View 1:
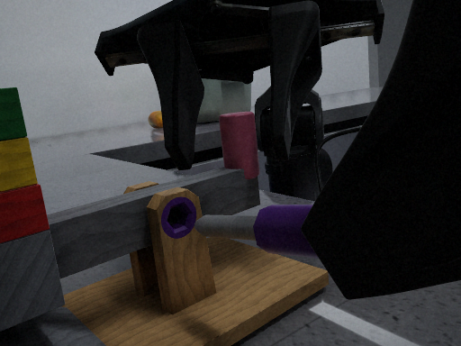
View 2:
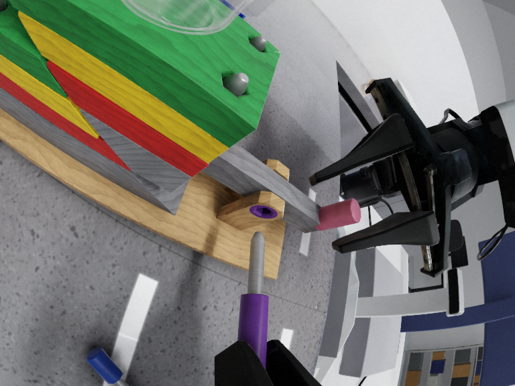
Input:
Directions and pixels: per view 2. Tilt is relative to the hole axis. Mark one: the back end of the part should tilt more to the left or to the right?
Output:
left
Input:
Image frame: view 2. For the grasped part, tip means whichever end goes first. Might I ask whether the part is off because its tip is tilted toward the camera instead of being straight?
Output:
No
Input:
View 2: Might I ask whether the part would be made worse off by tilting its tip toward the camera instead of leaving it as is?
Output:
No
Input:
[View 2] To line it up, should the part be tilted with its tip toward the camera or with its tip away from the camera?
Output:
Tilt it 4° with its tip toward the camera.
